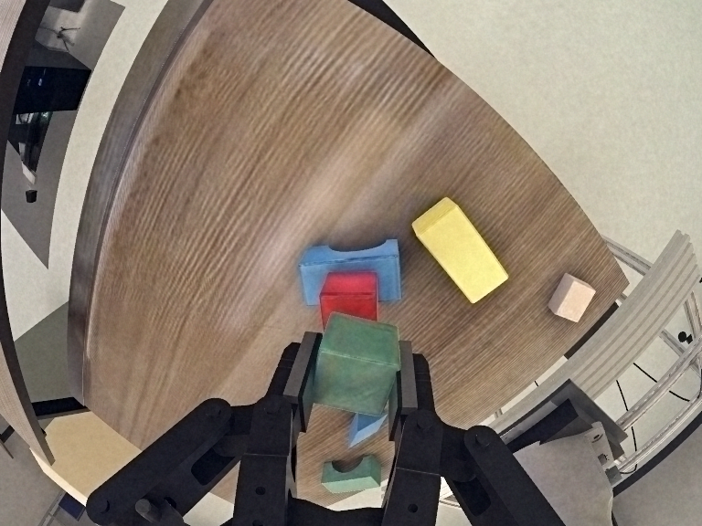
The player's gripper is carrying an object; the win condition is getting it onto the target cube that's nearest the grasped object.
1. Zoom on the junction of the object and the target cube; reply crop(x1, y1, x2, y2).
crop(280, 260, 450, 430)
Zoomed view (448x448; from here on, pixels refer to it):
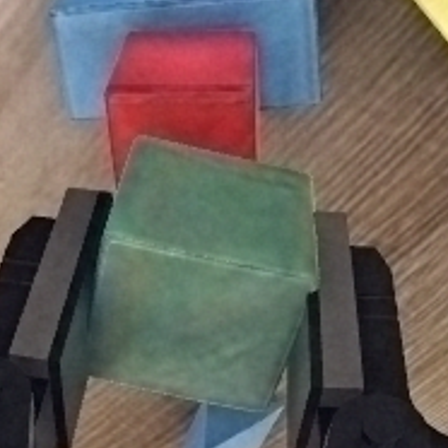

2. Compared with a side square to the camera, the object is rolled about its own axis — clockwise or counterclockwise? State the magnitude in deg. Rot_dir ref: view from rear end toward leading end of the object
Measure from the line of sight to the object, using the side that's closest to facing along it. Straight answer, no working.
clockwise, 7°

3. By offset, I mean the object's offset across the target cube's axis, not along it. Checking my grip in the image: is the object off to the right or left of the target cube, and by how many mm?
Right, 5.9 mm

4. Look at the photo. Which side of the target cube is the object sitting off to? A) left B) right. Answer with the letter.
B

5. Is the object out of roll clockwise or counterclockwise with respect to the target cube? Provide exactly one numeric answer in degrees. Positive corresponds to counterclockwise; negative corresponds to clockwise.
-15

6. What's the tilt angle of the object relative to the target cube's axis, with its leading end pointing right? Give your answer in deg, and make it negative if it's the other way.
+1

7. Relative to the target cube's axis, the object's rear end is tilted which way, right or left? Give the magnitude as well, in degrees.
left, 1°

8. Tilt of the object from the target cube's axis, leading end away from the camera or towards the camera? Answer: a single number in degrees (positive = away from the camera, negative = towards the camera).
+1

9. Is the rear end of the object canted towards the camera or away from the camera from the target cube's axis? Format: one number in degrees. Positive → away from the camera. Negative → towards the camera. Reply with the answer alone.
-1

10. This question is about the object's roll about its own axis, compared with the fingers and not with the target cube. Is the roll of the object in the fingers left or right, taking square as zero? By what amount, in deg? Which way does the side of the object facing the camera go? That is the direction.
right, 9°

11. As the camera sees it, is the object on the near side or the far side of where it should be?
the near side

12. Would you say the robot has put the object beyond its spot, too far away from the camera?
No
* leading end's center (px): (206, 221)
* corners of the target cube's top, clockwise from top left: (102, 93), (257, 92), (257, 214), (115, 212)
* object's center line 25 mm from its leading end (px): (194, 319)
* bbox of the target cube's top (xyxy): [102, 92, 257, 214]
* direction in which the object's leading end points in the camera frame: [0.09, -0.35, 0.93]
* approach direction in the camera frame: [0.08, -0.38, 0.92]
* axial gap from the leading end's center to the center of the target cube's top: 23.2 mm
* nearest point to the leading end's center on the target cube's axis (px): (171, 227)
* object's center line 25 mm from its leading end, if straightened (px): (196, 322)
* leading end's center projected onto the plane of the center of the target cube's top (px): (213, 150)
